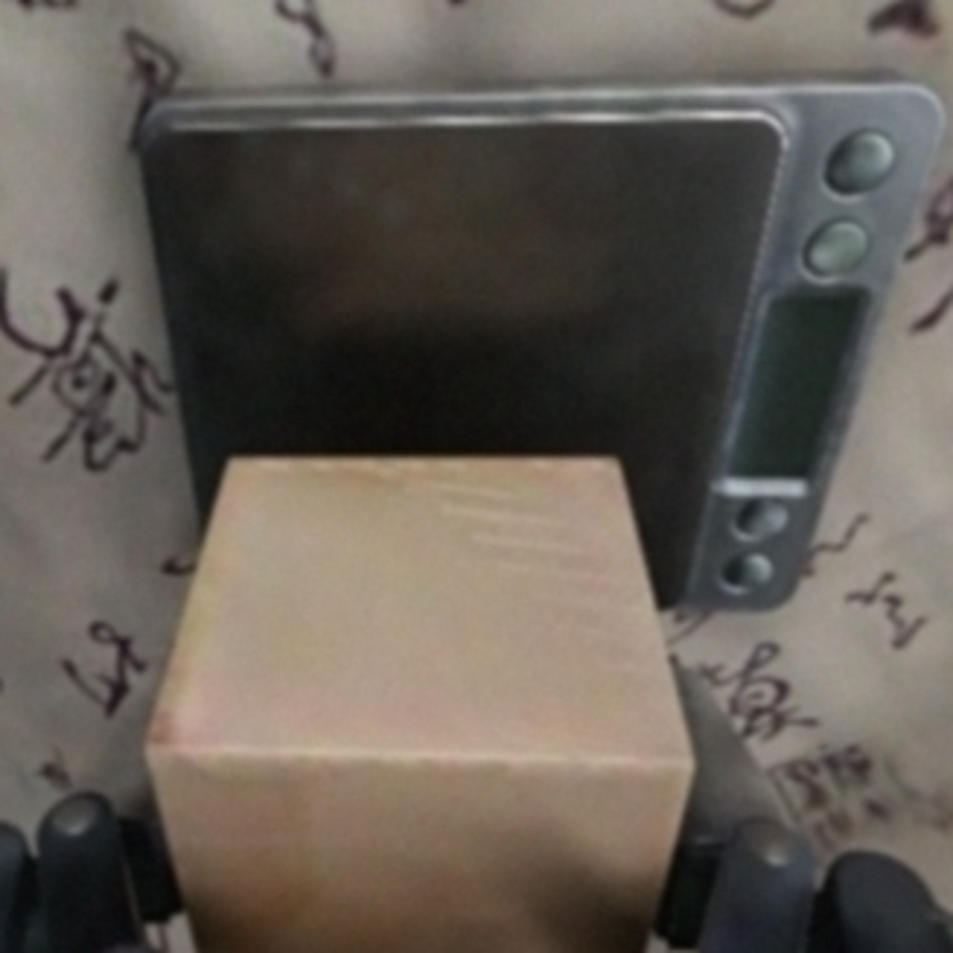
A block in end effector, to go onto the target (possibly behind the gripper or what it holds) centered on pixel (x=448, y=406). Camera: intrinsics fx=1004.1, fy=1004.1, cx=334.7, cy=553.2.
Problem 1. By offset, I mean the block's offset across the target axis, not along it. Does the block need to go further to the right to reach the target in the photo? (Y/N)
Y
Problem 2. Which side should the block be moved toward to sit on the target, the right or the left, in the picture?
right
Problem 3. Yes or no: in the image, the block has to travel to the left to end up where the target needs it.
No
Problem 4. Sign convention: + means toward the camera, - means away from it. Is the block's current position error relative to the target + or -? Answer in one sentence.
The error is -.
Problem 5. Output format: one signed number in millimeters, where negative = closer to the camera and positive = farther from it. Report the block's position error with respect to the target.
19.5
